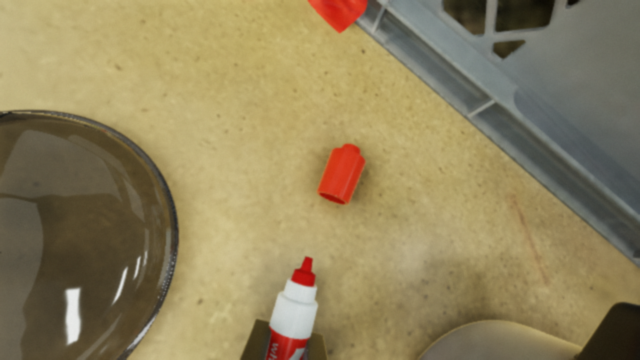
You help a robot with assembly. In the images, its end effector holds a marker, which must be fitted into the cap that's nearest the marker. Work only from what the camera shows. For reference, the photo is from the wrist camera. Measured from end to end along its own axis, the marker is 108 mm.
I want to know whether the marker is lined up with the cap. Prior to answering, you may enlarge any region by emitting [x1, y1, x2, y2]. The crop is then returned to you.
[210, 140, 430, 360]
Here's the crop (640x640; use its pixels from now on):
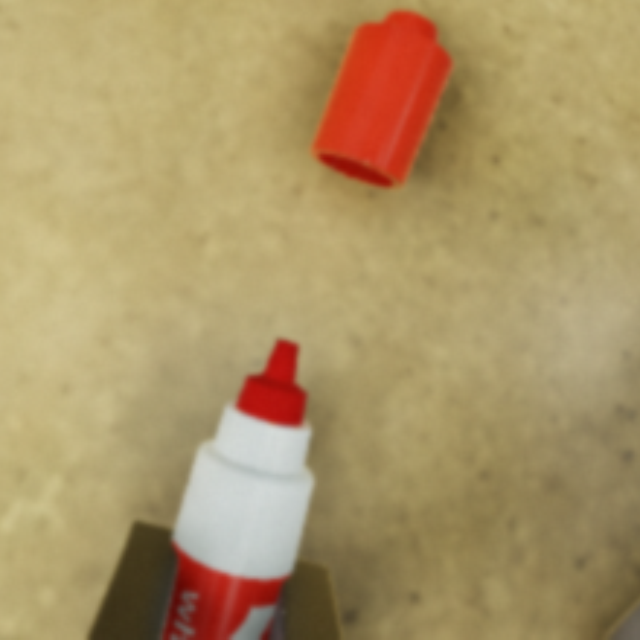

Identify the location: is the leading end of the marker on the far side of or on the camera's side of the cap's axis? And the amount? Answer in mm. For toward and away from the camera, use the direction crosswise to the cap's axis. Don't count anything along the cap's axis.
Hard to tell from this view: somewhere between 9.0 mm to the camera's side and 2.0 mm to the far side. I'd look again from closer, or from another side.

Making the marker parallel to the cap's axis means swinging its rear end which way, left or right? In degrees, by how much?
left, 7 degrees

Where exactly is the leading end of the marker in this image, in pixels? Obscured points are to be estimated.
(288, 341)

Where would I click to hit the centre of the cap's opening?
(355, 170)

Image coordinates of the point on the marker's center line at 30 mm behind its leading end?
(227, 572)

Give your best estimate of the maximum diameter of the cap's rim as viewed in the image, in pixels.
82 px

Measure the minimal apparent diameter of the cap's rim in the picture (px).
16 px

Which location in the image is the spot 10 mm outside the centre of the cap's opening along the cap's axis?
(333, 227)

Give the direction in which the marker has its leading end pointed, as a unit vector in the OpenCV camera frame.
[0.26, -0.93, 0.25]

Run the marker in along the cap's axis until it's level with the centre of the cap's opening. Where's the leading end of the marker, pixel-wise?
(358, 162)

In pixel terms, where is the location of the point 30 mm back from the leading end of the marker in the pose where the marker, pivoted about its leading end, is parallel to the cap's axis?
(201, 564)

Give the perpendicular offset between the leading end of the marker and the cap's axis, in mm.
6.6 mm
